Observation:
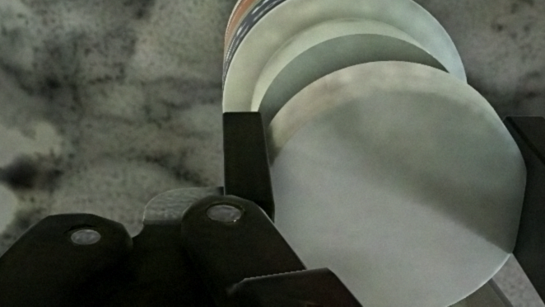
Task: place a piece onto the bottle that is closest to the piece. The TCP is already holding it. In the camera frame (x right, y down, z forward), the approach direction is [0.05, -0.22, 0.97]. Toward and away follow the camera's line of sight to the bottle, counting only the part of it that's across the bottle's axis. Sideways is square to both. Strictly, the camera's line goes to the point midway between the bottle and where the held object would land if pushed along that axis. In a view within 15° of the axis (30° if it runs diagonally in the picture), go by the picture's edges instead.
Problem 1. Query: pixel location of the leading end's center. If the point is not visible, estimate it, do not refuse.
[380, 179]
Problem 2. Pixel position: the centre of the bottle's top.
[361, 140]
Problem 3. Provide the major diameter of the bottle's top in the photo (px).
220 px
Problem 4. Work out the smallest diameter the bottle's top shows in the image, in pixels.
204 px
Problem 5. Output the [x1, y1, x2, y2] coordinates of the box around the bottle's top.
[252, 33, 471, 243]
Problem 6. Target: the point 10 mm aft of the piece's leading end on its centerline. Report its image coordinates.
[390, 208]
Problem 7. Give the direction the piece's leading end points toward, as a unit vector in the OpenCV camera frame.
[0.03, -0.39, 0.92]
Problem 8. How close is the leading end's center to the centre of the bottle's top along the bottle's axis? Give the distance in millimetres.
7.1 mm
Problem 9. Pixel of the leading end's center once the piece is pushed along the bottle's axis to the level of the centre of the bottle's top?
[374, 166]
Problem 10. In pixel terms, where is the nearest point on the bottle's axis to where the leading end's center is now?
[367, 152]
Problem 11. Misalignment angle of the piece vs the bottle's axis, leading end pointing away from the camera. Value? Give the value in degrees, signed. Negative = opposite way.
-10
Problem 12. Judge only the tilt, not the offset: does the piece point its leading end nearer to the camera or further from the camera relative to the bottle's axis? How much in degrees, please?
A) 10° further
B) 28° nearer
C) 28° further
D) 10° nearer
D
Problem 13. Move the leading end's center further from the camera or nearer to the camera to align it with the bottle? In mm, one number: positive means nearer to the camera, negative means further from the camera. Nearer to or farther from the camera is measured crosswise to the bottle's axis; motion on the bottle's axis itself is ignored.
5.6
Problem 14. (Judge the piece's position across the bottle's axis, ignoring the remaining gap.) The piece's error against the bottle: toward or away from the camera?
Away
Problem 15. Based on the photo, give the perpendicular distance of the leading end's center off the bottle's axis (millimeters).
5.6 mm
